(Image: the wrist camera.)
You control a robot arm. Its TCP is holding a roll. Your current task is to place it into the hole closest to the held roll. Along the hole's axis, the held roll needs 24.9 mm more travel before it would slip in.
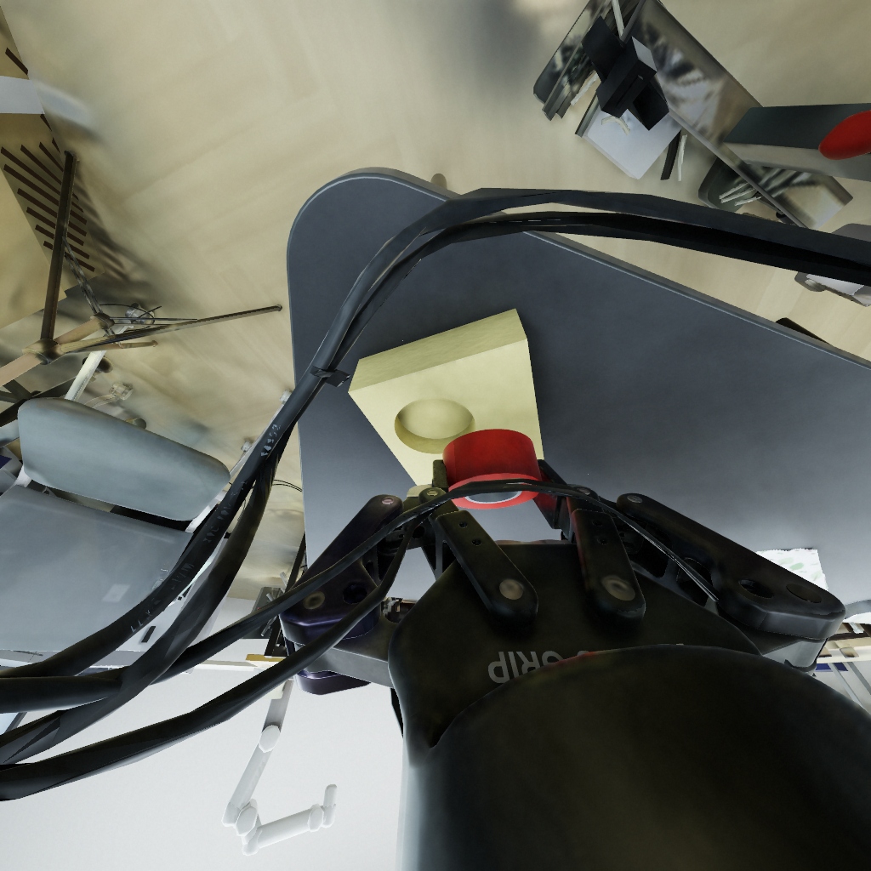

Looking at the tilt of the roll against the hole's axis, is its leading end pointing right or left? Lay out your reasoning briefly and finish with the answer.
Leading end at [487, 453]
20 mm back along its center line: [491, 486]
If it were straight, that would be at [490, 482]
The difference has a component of 1.2 px right
At about 1.9 px/mm, that's 1.2 / 1.9 = 0.6 mm
Its rear end leans asin(0.6 / 20) = 2° that way, so its leading end points left
So: left
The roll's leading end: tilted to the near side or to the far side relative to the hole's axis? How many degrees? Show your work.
If it were straight, the roll would be seen about 52° from end-on
It's seen about 62° from end-on
Its rear end leans 62 - 52 = 10° to the far side, so its leading end points to the near side
So: near side, 10°
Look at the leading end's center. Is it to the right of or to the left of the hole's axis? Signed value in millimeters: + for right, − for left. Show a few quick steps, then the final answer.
Leading end at [487, 453], hole at [434, 428]
Gap along the axis ≈ 24.9 mm
Pushed straight in, it lands at [483, 422]
Its miss has a component of 48.5 px right
Scale that way ≈ 1.57 px/mm
Offset = 48.5 / 1.57 = 30.9 mm
So: 30.9
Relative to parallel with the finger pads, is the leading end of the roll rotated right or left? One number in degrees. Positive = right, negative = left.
-1
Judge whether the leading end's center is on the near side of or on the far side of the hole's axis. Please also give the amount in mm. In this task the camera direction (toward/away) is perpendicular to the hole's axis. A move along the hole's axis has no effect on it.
near side, 3.4 mm
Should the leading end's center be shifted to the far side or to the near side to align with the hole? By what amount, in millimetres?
far side, 3.4 mm
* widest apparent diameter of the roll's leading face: 92 px
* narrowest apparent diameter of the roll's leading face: 42 px
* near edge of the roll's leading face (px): [490, 428]
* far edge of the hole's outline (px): [438, 453]
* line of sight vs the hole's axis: 46°
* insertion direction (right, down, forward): [0.02, -0.74, 0.67]
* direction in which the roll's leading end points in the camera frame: [-0.03, -0.85, 0.53]
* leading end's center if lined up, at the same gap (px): [434, 459]
